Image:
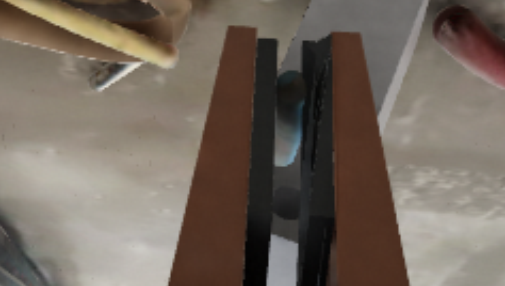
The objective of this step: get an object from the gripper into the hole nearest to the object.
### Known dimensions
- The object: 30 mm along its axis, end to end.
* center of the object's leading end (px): (281, 156)
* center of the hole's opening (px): (288, 203)
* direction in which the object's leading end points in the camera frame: [-0.01, 0.38, 0.93]
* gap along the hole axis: 5.8 mm
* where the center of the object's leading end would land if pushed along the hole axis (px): (278, 174)
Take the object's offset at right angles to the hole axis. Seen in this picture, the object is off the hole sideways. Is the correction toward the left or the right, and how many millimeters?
Toward the right, 2.4 mm
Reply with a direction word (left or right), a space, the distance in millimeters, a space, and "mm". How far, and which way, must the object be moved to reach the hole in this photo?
right 2.4 mm
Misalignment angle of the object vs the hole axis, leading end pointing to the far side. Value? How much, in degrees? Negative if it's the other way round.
12
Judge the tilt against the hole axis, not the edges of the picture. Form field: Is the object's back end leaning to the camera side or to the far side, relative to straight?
The back end leans 12° to the camera side.
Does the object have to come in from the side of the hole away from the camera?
Yes
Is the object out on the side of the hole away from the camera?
Yes
